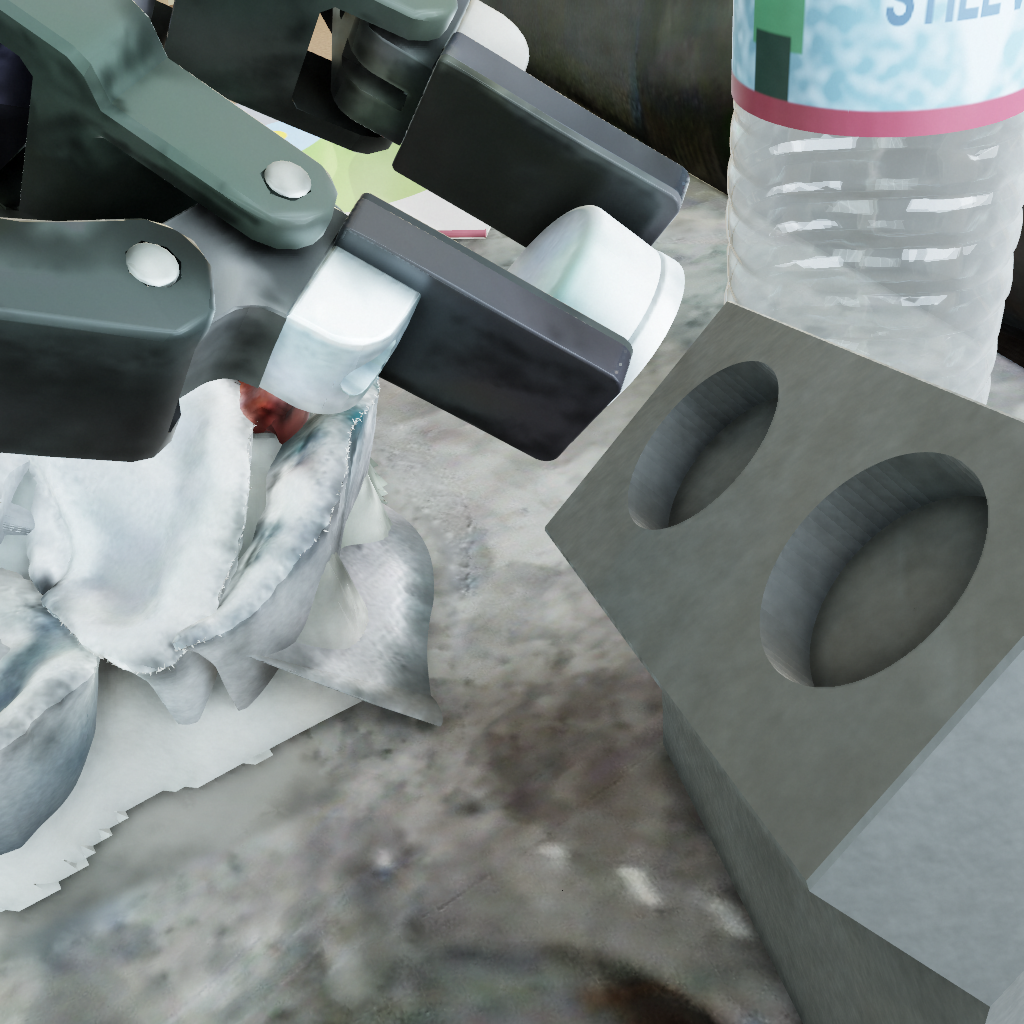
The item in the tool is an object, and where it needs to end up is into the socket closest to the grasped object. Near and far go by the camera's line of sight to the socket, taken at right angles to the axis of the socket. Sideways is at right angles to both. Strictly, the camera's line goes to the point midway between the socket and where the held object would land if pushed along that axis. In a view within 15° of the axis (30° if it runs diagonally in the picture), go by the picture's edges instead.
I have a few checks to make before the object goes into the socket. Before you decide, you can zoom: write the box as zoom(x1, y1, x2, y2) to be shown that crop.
zoom(460, 110, 950, 600)
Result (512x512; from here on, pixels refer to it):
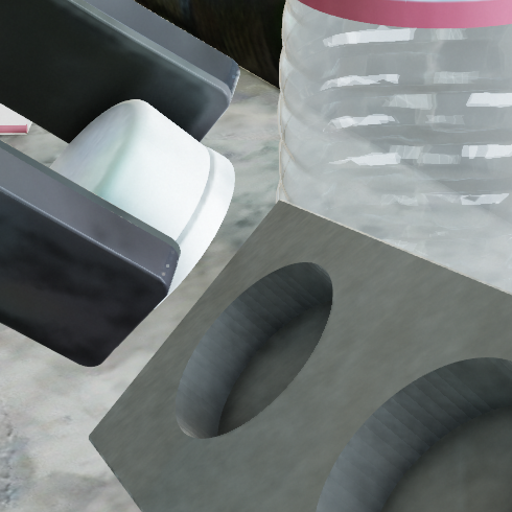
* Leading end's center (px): (155, 247)
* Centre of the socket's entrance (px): (250, 349)
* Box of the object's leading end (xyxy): [82, 157, 235, 338]
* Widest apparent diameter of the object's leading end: 223 px
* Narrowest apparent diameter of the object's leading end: 79 px
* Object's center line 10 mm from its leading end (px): (99, 201)
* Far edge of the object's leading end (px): (127, 224)
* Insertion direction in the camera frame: [0.75, 0.54, 0.38]
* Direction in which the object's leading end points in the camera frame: [0.76, 0.53, 0.38]
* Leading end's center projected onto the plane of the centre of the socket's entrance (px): (266, 338)
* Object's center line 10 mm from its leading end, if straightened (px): (100, 200)
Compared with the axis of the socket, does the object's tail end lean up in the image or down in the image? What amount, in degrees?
1° down
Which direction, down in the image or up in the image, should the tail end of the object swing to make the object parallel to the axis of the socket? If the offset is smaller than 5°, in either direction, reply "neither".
neither
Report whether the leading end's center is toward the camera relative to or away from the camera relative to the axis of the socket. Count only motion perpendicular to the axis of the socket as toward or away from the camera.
Toward
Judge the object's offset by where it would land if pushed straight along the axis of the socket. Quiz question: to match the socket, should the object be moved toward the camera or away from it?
Away from it
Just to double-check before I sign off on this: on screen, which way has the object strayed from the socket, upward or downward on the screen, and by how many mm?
Upward, 2.6 mm
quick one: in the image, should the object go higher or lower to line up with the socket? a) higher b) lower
b
